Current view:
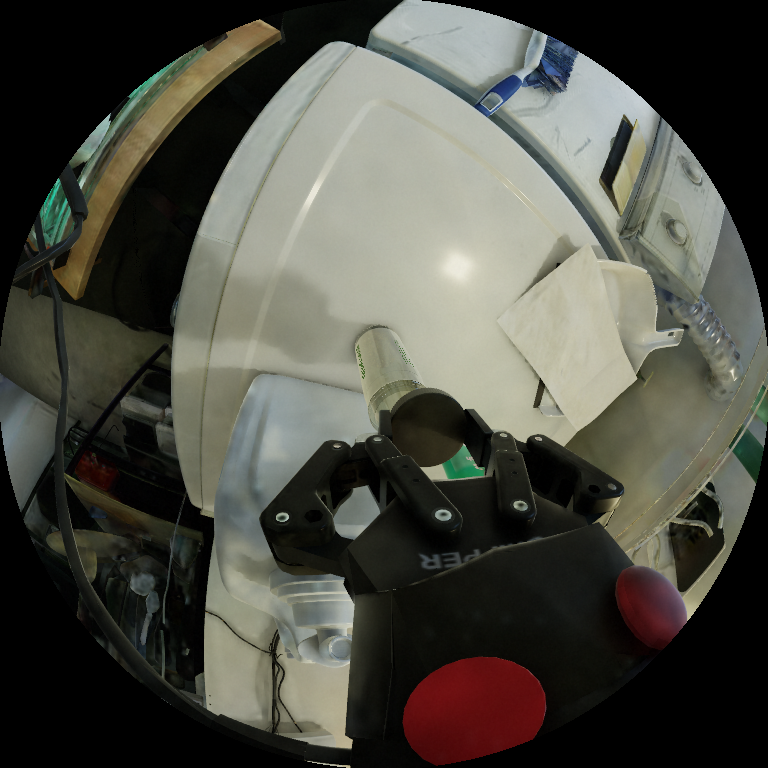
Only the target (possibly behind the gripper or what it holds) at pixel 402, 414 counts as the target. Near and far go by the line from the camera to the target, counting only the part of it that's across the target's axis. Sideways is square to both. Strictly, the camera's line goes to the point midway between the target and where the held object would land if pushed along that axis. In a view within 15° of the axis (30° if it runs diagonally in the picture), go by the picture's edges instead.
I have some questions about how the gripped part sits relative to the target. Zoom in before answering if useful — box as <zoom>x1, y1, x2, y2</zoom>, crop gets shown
<zoom>310, 310, 500, 500</zoom>
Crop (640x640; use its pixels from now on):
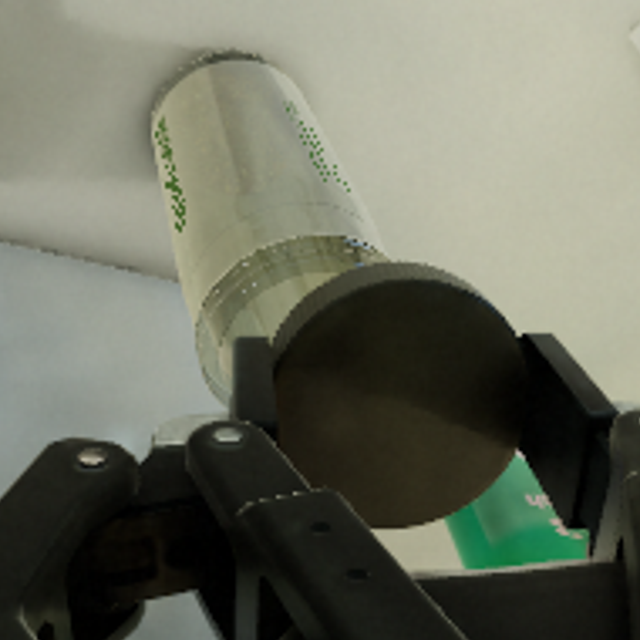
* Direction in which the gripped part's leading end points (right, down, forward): [-0.04, -0.22, 0.97]
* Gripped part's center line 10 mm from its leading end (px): x=399, y=406
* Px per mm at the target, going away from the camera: 3.5
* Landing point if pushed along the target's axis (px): x=371, y=345
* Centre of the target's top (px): x=312, y=351

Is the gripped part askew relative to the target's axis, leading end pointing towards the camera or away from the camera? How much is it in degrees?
23° away

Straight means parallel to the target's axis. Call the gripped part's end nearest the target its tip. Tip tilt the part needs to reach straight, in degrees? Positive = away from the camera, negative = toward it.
-23°

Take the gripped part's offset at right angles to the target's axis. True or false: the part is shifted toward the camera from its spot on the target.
False

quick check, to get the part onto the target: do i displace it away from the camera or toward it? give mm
toward the camera, 4.8 mm
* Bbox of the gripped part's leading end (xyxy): [259, 260, 513, 501]
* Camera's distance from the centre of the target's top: 18.2 cm
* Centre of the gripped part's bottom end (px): x=389, y=387
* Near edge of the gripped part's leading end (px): x=343, y=270
